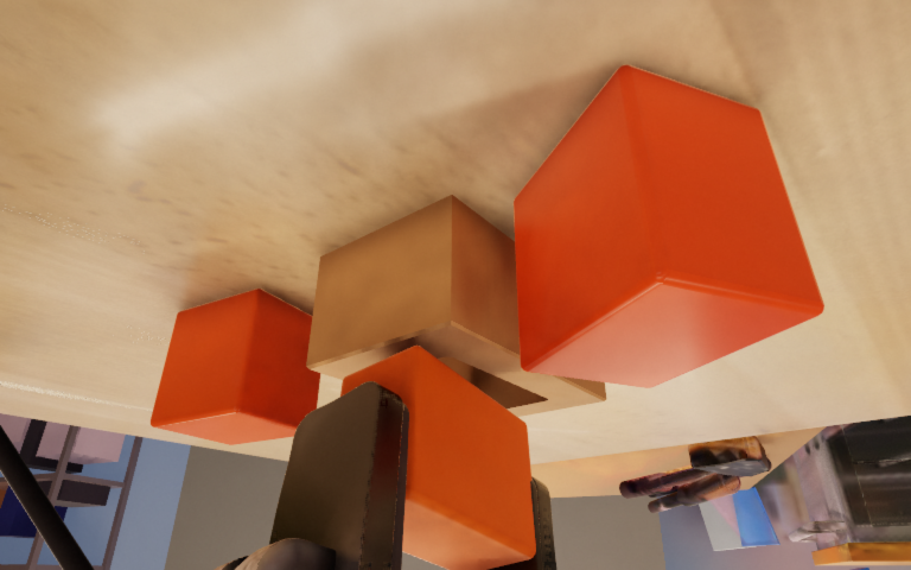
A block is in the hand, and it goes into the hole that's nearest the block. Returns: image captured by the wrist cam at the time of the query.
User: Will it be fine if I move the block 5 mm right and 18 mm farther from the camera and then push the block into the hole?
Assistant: No. Tilt the block's tail end 15 deg farther from the camera, pivoting on its leading end. Then make that move, and slide it straight in.
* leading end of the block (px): [440, 400]
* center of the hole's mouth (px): [463, 389]
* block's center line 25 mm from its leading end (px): [436, 526]
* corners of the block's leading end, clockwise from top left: [340, 375], [416, 339], [530, 422], [459, 447]
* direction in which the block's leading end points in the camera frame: [0.01, -0.74, 0.67]
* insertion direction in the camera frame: [0.00, -0.89, 0.46]
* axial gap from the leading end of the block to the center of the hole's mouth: 8 mm
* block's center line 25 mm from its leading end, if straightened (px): [438, 534]
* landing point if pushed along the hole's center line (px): [441, 364]
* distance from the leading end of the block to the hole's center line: 19 mm
